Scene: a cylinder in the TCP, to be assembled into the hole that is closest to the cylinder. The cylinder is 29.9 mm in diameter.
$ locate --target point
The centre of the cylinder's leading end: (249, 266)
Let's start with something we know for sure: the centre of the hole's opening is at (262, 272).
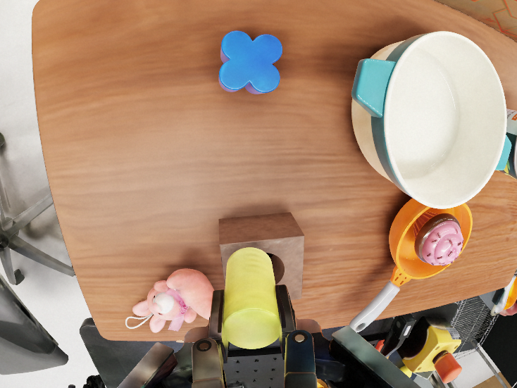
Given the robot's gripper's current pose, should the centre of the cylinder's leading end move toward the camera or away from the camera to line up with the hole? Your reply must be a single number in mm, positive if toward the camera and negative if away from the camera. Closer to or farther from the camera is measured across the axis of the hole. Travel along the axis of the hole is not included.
-13.4
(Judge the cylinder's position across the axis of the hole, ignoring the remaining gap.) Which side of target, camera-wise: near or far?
Near.
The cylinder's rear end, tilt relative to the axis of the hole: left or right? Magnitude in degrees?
4° left
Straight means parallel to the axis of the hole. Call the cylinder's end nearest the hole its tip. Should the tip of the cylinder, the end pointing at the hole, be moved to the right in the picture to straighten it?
No
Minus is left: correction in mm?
8.0 mm
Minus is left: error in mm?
-8.0 mm
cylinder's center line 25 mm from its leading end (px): (250, 290)
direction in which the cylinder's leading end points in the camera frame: [0.00, -0.46, 0.89]
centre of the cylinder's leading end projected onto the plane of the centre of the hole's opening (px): (247, 259)
